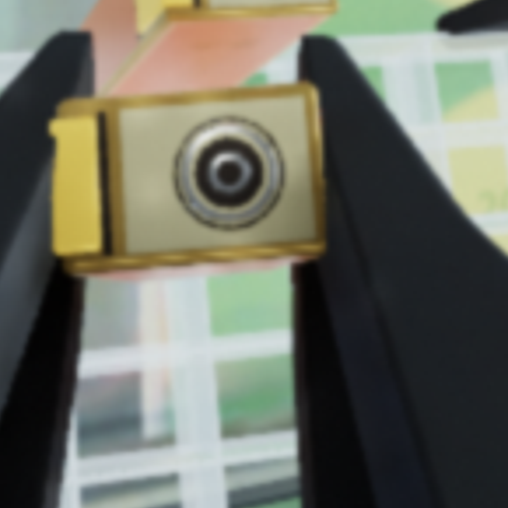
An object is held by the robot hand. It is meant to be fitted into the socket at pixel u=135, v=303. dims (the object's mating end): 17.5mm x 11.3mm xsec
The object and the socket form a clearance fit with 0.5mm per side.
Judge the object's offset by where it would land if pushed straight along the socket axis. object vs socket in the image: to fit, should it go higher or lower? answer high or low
low

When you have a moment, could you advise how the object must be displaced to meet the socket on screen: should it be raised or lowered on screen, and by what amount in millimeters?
Lowered, 7.3 mm

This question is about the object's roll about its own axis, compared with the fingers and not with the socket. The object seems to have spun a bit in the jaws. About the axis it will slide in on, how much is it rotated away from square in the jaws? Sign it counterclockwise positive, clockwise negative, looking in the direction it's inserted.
6°

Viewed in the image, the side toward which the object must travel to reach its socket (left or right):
Left

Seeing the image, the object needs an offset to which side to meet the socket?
The left

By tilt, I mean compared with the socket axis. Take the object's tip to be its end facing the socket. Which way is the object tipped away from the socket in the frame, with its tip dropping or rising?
rising

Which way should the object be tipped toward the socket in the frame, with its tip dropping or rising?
dropping

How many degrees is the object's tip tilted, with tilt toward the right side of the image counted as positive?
14°
